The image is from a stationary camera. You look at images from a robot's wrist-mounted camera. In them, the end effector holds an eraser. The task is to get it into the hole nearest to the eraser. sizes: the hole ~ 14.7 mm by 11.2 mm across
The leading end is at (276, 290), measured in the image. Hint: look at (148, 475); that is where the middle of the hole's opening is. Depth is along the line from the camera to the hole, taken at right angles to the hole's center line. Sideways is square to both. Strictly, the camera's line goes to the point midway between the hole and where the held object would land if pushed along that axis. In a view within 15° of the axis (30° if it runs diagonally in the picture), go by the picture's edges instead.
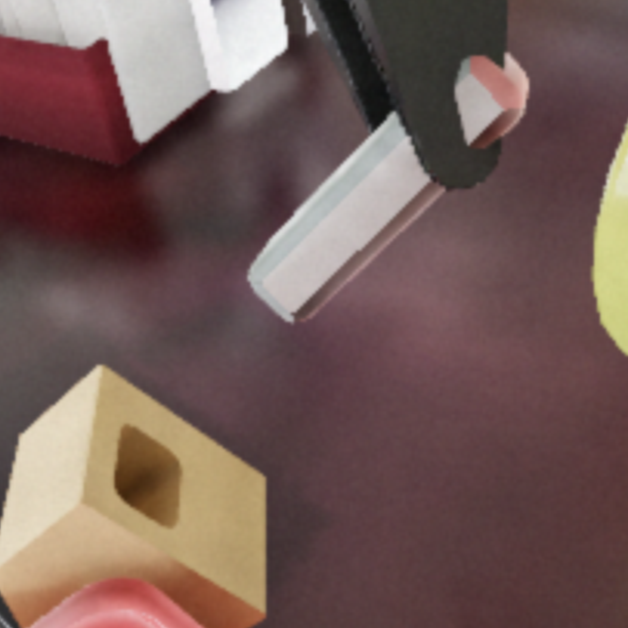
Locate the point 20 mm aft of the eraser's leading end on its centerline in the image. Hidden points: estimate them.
(394, 173)

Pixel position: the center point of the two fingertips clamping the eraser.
(452, 203)

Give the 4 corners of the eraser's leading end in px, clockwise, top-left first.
(262, 248), (312, 296), (292, 335), (237, 284)

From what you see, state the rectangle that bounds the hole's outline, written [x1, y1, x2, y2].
[113, 423, 181, 529]

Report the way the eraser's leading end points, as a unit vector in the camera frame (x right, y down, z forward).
[-0.62, 0.54, 0.57]

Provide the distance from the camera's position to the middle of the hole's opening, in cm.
14.7 cm

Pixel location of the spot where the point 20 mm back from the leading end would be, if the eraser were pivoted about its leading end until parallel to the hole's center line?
(404, 183)

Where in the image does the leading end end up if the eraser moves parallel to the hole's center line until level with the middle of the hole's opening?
(121, 420)

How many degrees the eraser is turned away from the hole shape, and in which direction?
19.1° clockwise

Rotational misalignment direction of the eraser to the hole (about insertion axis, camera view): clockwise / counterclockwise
clockwise

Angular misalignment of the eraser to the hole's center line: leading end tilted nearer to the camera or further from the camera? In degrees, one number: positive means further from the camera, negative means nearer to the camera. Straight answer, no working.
+0.7

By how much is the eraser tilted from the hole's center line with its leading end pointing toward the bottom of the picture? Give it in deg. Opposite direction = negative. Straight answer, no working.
+4.2

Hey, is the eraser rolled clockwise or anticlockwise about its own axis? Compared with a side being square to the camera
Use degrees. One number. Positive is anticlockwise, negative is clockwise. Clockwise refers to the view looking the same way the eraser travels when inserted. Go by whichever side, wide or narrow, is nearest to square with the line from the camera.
+6.3

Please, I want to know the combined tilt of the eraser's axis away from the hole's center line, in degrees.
4.3°
